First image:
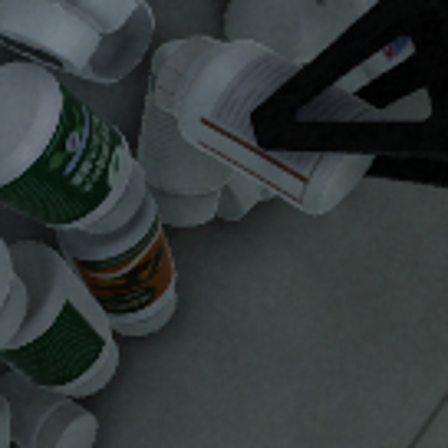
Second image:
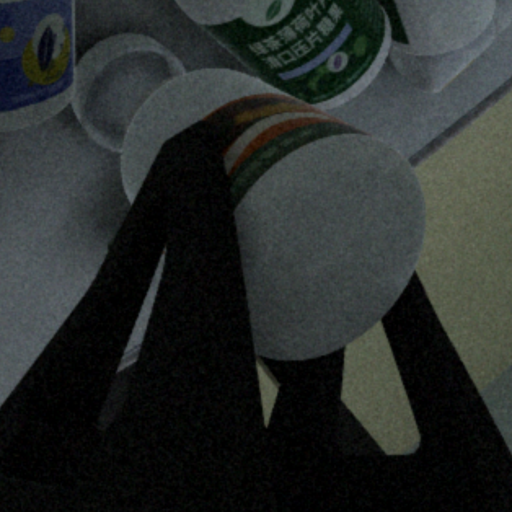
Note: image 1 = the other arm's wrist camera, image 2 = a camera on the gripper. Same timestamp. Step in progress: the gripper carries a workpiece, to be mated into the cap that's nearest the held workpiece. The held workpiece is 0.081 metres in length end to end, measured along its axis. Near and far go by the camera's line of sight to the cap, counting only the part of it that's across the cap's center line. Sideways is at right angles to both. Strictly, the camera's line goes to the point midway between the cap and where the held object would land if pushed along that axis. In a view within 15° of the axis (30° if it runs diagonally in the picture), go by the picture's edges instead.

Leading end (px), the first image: (183, 71)
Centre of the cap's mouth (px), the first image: (120, 40)
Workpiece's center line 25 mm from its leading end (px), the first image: (233, 97)
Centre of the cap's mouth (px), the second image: (137, 101)
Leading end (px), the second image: (179, 133)
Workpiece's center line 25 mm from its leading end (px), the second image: (215, 162)
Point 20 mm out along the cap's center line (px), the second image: (160, 126)
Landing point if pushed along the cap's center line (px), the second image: (136, 88)
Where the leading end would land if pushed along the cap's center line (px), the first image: (120, 50)
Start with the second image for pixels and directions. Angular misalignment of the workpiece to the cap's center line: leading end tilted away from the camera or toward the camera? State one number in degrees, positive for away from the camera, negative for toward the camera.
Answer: 8
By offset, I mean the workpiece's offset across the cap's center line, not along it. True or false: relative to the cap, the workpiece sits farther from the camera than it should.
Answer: False
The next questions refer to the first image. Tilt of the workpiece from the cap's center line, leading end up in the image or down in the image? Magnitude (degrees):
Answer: 7° up
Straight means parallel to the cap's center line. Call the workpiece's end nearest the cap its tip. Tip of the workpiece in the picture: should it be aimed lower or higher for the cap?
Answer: lower
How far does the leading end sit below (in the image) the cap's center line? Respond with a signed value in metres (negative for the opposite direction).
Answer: 0.0043
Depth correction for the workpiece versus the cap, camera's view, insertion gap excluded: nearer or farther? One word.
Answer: nearer
